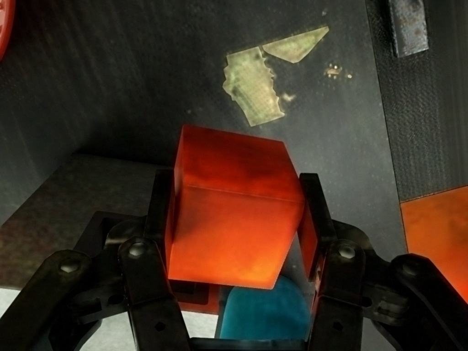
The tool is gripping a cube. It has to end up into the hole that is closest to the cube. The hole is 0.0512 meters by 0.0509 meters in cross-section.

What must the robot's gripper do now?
Tilt the cube's tail end 5 deg left and 8 deg to the far side, pivoting on its leading end. Twist it 7 deg clockwise, as seen from its tail end. Move the cube 32.0 mm left and 3.1 mm to the far side. Then push it straight in.
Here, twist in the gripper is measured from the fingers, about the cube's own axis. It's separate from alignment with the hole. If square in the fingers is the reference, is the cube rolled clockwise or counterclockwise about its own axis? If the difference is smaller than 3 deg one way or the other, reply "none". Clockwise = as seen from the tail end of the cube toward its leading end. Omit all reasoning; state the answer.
Counterclockwise
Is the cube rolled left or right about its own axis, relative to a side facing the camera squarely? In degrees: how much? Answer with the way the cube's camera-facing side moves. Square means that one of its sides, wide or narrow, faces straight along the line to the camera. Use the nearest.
Right, 15 deg
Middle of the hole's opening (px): (144,251)
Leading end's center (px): (215,247)
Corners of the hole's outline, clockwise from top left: (104,217), (202,230), (195,294), (69,278)
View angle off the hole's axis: 55 deg
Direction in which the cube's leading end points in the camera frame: [-0.25, 0.83, 0.51]
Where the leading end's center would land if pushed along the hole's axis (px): (212,263)
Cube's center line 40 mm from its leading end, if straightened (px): (229,167)
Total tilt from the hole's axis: 9 deg
